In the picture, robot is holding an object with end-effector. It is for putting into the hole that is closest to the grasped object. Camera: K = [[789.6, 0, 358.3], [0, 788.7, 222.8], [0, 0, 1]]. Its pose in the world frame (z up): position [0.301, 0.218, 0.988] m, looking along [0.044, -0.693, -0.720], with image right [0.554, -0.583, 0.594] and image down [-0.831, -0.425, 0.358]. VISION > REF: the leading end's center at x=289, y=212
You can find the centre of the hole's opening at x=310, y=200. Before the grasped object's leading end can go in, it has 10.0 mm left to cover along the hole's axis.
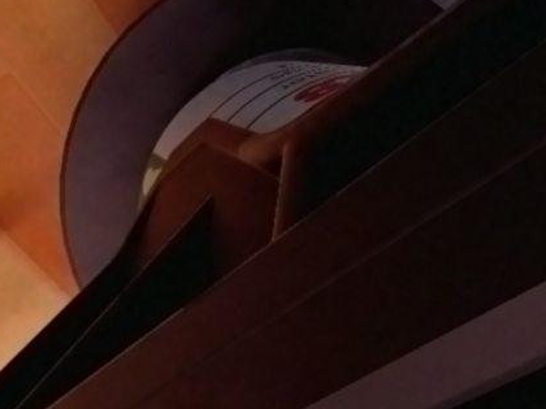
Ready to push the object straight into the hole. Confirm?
No. Tilt the object's back end 13° left and 7° up in the image, pivoting on its leading end. Shift the object 6.7 mm right and 1.8 mm up in the image. Then push it straight in.

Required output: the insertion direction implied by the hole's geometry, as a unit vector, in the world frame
[0.00, -0.48, -0.88]

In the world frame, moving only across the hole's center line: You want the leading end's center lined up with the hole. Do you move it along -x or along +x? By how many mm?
+x, 5.3 mm

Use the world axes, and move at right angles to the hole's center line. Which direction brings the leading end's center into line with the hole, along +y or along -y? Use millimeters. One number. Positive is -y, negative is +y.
+3.9

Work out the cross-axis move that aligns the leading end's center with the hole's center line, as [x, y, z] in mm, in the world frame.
[5.3, -3.9, 2.1]

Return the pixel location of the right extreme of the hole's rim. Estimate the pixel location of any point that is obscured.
x=451, y=197

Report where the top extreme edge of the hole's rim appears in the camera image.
x=309, y=48

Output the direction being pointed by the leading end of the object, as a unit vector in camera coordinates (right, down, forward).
[-0.45, -0.21, 0.87]

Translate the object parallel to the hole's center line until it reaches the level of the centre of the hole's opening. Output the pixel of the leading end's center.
x=282, y=208
